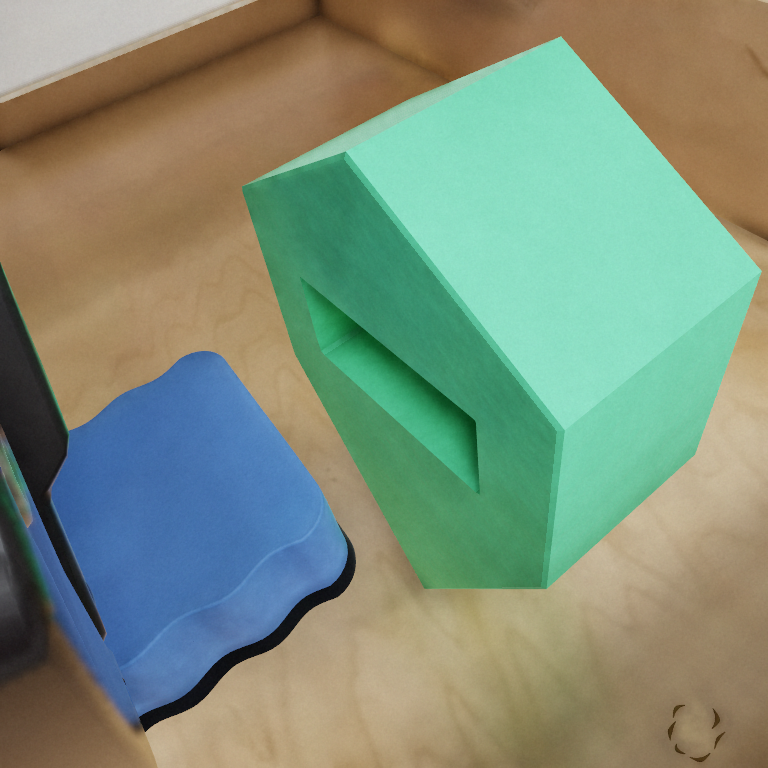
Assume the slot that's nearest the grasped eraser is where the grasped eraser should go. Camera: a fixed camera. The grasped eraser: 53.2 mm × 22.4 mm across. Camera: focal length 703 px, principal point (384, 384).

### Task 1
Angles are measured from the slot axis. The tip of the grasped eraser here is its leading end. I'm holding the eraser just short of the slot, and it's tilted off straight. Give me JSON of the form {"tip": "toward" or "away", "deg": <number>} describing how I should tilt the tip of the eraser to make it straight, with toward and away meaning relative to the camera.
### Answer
{"tip": "away", "deg": 7.5}
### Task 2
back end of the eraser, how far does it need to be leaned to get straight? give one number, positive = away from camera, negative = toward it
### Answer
-7.5°
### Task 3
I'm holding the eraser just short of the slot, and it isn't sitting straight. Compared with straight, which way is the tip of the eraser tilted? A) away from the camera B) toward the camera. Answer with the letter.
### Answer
B
